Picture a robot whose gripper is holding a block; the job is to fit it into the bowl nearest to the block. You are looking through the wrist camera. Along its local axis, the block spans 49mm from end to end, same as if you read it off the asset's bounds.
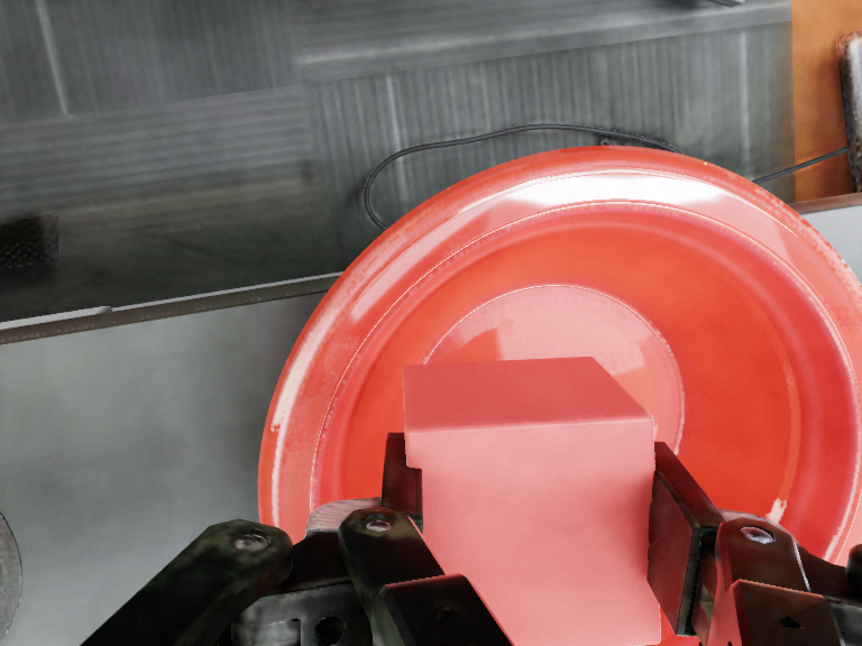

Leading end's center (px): [503, 451]
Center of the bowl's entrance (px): [599, 490]
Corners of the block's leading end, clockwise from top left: [401, 364], [598, 355], [599, 534], [410, 544]
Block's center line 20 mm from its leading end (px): [514, 479]
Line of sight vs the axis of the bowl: 32°
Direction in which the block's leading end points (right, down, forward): [-0.04, -0.16, 0.99]
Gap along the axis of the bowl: 7.1 mm
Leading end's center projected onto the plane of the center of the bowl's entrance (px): [496, 440]
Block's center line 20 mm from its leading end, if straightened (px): [523, 485]

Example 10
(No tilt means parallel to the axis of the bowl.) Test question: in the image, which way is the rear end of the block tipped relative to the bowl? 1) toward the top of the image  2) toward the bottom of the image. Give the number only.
1

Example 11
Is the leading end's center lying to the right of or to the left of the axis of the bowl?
Left

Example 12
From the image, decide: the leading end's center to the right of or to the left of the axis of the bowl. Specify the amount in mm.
Left, 28.2 mm

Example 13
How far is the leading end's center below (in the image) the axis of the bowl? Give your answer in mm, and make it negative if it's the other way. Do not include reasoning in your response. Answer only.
-15.7

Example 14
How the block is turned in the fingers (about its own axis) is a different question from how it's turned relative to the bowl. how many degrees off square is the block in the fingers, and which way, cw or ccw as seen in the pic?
5° ccw

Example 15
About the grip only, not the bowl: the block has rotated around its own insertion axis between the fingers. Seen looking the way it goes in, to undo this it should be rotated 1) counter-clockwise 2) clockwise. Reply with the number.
2

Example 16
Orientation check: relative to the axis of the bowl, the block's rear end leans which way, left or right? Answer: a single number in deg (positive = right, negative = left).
-6

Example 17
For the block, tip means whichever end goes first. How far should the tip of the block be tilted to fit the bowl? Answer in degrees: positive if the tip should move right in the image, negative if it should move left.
-6°
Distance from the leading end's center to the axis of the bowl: 32.3 mm
